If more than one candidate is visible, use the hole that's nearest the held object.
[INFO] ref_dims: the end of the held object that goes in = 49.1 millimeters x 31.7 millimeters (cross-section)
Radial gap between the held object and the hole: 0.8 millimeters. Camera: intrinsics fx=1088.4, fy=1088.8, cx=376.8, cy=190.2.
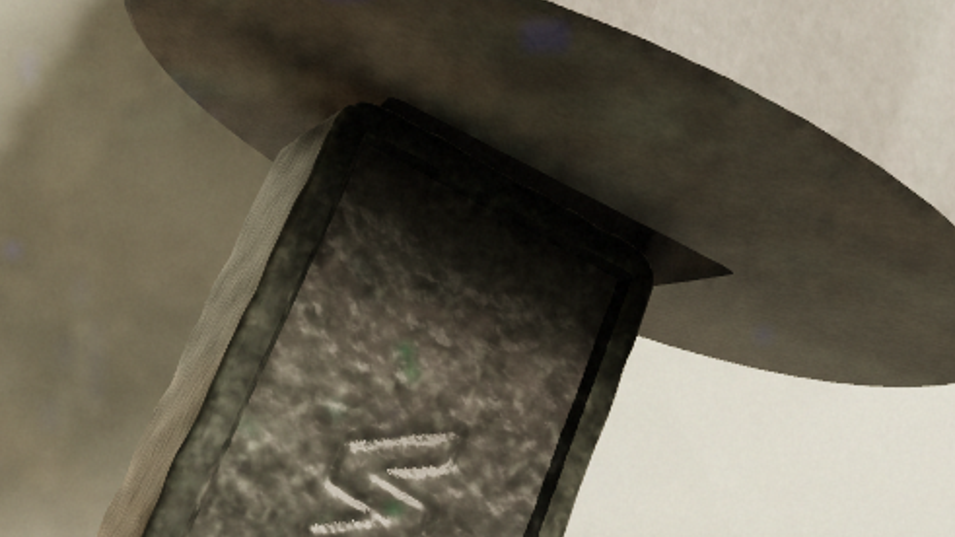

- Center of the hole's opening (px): (524, 204)
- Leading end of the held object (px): (466, 191)
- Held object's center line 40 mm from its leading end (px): (352, 461)
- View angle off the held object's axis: 73 deg
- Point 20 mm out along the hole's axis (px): (468, 334)
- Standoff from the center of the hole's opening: 1.8 mm
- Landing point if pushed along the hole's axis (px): (470, 180)

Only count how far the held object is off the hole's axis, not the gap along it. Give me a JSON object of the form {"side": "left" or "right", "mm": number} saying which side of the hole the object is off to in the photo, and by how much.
{"side": "left", "mm": 8.2}

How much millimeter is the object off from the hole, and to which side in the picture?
8.2 mm to the left

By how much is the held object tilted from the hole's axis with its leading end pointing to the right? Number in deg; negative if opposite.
-1

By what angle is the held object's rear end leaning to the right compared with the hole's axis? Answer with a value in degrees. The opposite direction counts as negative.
1

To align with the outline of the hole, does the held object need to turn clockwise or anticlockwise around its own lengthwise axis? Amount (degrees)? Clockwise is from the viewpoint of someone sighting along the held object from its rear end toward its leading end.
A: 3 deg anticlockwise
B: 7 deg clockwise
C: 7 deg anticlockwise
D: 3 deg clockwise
C

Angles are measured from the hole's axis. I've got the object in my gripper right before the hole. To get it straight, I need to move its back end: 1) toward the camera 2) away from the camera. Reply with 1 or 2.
2

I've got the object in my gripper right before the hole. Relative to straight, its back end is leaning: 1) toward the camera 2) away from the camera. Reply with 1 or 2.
1

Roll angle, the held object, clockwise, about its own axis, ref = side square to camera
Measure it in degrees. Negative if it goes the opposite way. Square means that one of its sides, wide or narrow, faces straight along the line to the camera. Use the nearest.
19
